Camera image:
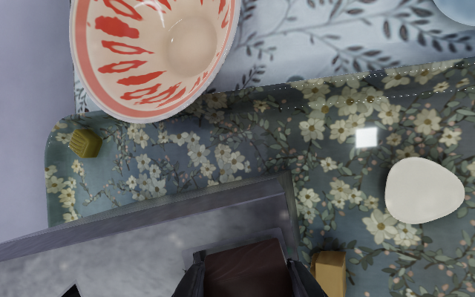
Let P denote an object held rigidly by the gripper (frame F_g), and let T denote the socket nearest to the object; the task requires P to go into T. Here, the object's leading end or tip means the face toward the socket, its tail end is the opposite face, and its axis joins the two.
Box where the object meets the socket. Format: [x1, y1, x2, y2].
[160, 107, 350, 297]
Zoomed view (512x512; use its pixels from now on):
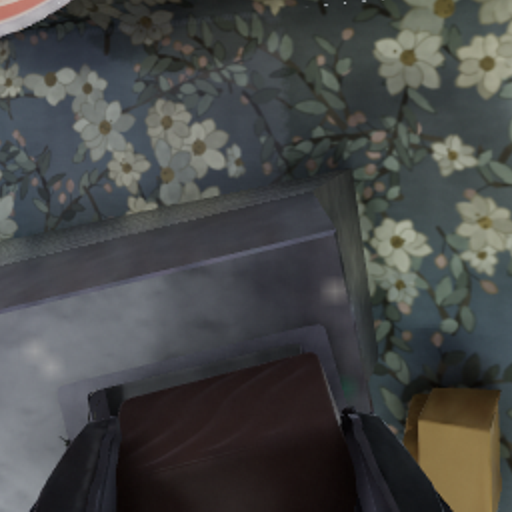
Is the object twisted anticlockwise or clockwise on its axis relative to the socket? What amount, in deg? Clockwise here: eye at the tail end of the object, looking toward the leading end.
2.6 deg anticlockwise
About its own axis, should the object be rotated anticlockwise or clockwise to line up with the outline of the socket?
Clockwise
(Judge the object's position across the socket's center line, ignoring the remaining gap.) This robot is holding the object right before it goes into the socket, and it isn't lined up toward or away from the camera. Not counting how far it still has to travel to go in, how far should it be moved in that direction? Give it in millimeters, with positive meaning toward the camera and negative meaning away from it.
-3.0 mm
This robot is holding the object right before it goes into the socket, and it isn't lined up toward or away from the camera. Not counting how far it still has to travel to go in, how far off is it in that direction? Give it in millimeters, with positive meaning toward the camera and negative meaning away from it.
+3.0 mm
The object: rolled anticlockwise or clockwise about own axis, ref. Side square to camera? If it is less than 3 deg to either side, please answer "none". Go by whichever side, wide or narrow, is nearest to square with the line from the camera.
Anticlockwise
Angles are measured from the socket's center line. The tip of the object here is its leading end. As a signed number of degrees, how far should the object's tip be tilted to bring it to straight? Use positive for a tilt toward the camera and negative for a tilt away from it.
+3.4°
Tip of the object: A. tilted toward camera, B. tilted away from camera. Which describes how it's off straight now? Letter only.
B
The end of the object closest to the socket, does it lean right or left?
It leans right.
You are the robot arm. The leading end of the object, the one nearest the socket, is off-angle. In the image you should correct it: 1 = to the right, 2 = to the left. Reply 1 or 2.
2
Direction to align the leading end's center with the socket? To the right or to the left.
Left
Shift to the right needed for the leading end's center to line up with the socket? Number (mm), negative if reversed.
-4.0
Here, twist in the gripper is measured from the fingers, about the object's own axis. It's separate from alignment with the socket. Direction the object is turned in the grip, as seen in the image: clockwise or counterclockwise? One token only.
counterclockwise
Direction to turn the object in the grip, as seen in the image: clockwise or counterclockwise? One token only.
clockwise
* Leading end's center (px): [230, 411]
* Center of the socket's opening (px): [206, 418]
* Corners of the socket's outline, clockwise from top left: [80, 394], [306, 340], [329, 441], [110, 493]
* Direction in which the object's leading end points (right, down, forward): [0.02, -0.14, 0.99]
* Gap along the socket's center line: 3.1 mm
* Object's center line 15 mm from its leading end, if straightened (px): [238, 479]
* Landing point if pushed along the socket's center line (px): [228, 399]
